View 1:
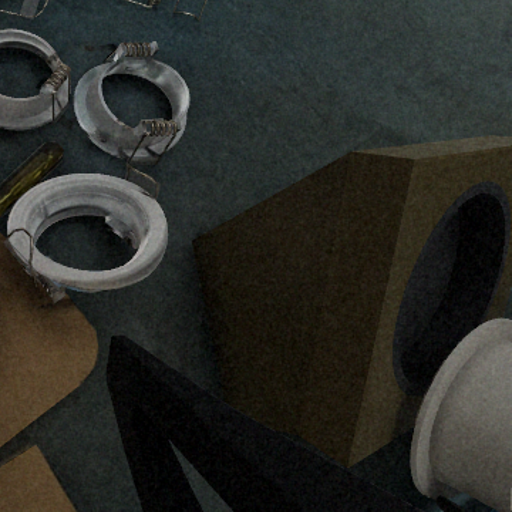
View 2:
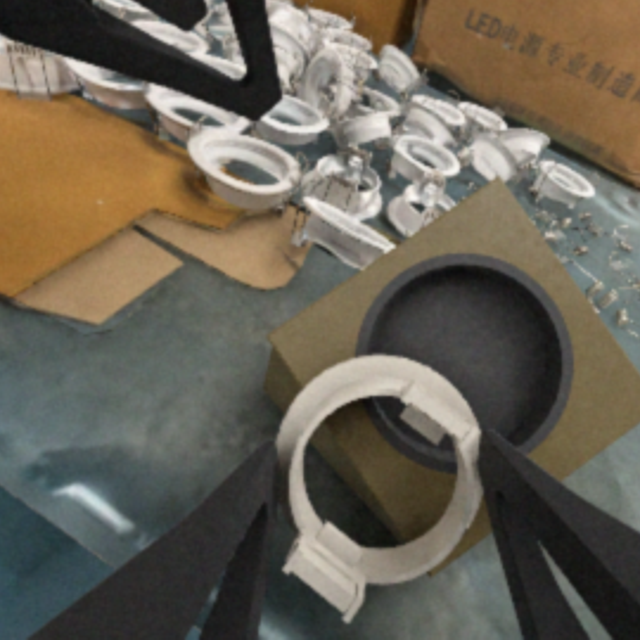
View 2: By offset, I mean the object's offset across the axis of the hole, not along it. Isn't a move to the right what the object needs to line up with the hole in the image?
Yes
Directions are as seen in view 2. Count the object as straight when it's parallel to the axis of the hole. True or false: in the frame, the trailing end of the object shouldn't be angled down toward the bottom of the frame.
False
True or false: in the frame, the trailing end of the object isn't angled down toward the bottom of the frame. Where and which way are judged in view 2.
True
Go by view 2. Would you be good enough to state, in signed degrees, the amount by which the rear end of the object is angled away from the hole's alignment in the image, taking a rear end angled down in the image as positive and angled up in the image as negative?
-5°
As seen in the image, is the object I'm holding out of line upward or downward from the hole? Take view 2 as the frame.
downward
